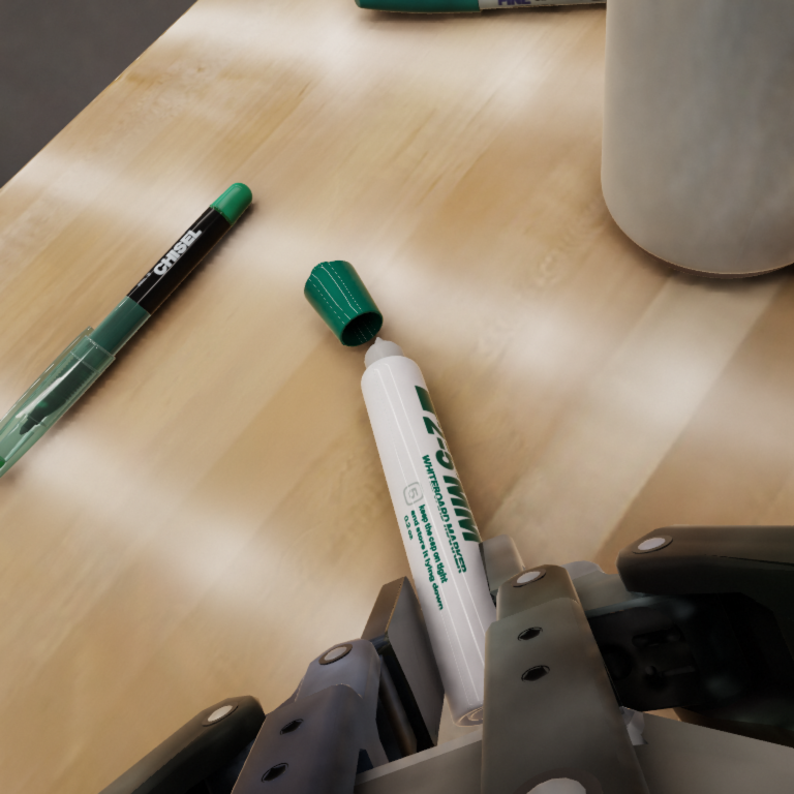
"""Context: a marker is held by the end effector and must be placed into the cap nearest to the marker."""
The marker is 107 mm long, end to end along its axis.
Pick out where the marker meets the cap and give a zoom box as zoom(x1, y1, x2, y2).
zoom(290, 270, 470, 450)
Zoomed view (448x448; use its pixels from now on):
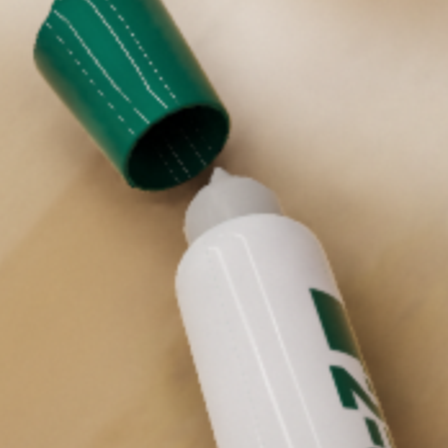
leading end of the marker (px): (217, 170)
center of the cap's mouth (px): (178, 148)
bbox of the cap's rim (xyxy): [128, 105, 227, 188]
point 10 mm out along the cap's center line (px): (217, 205)
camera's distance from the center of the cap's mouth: 19.7 cm
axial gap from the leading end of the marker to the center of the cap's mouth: 5 mm
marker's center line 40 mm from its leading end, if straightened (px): (395, 422)
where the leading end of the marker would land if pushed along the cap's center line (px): (197, 141)
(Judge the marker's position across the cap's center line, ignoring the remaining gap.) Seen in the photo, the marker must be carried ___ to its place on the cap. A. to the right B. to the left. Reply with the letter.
B
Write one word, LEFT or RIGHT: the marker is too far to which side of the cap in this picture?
RIGHT
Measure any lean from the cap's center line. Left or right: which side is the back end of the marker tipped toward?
Left
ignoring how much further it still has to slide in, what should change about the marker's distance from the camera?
make it closer
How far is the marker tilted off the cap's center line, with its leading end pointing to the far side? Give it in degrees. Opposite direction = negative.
+12
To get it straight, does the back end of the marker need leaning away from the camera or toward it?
Away from the camera
